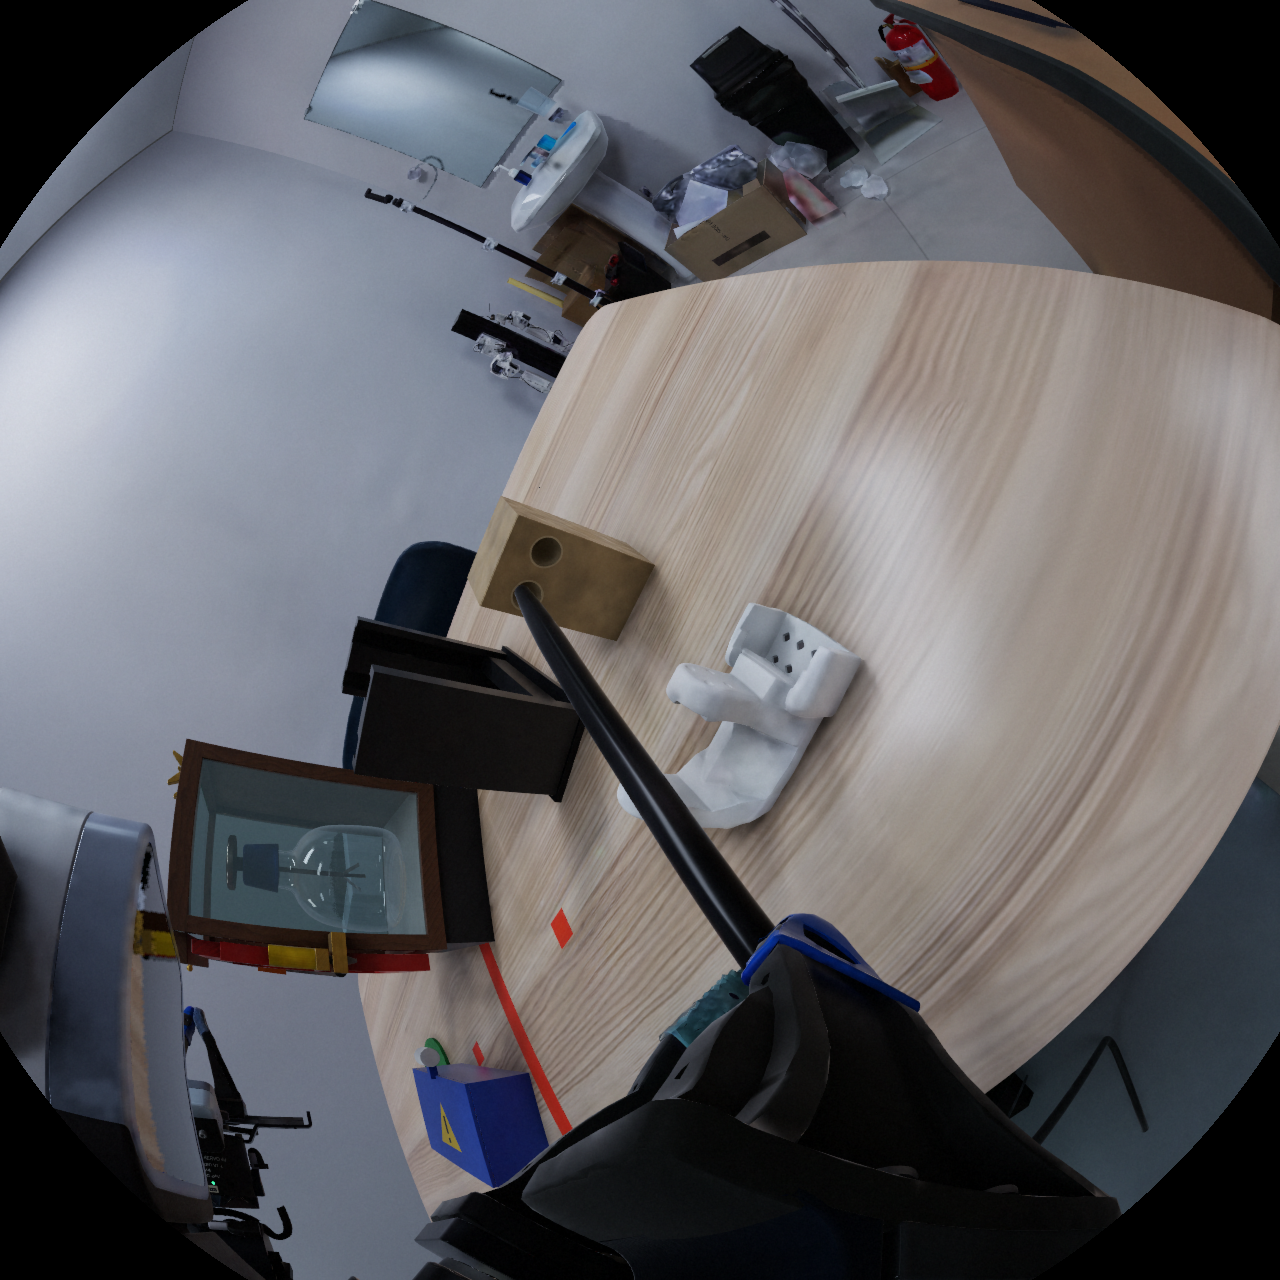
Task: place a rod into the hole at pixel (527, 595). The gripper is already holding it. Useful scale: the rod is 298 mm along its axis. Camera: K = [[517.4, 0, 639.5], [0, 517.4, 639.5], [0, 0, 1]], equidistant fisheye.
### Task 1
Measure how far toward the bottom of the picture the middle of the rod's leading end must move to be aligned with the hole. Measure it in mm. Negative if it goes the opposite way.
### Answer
11.9
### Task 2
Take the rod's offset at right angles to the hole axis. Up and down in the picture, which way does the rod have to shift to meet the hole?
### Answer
Down
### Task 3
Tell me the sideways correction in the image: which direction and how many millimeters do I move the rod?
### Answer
Right, 6.3 mm
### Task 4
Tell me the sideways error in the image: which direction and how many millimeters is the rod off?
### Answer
Left, 6.3 mm
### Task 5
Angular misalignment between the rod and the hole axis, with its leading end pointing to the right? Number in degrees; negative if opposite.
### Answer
1
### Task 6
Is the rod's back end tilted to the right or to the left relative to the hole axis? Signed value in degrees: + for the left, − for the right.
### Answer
1
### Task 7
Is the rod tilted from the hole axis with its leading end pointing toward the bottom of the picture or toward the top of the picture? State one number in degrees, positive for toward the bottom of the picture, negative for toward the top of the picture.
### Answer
1
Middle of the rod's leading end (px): (521, 590)
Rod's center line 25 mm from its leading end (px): (534, 613)
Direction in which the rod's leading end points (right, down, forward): [-0.43, -0.48, 0.76]
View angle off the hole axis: 30 degrees
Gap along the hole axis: 15.9 mm
